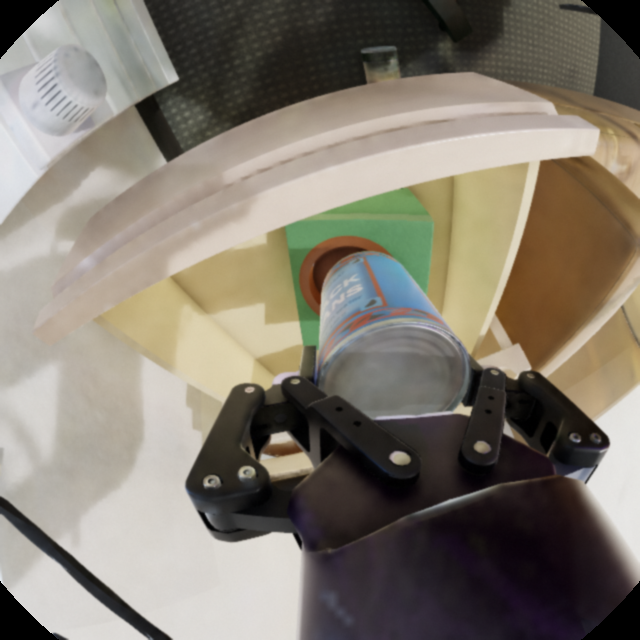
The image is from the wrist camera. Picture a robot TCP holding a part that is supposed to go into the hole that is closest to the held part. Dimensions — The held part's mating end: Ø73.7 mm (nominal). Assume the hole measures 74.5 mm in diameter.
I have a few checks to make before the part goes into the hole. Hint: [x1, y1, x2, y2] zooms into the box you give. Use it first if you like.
[290, 170, 560, 440]
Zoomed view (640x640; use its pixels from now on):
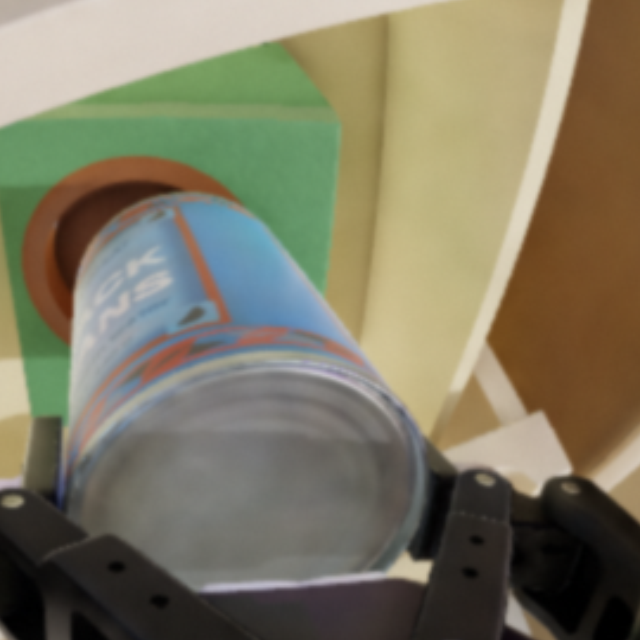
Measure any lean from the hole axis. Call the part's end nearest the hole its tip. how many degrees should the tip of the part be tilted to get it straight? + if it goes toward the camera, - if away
+9°
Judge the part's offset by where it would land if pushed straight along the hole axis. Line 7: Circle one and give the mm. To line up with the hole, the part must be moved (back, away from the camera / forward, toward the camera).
Back, away from the camera, 6.7 mm
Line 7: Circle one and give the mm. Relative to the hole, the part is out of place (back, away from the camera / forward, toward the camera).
Forward, toward the camera, 6.7 mm
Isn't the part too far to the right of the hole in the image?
Yes
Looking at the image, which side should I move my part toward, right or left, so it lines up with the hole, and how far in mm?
Left, 15.8 mm
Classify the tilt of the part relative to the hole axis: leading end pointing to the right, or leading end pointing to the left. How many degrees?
9° left
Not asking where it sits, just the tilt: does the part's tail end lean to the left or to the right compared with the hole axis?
right
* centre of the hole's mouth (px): [142, 273]
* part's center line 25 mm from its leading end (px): [193, 329]
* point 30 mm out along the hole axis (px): [132, 317]
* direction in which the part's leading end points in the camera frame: [0.02, -0.47, 0.88]
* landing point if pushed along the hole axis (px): [187, 265]
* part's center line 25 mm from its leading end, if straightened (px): [178, 339]
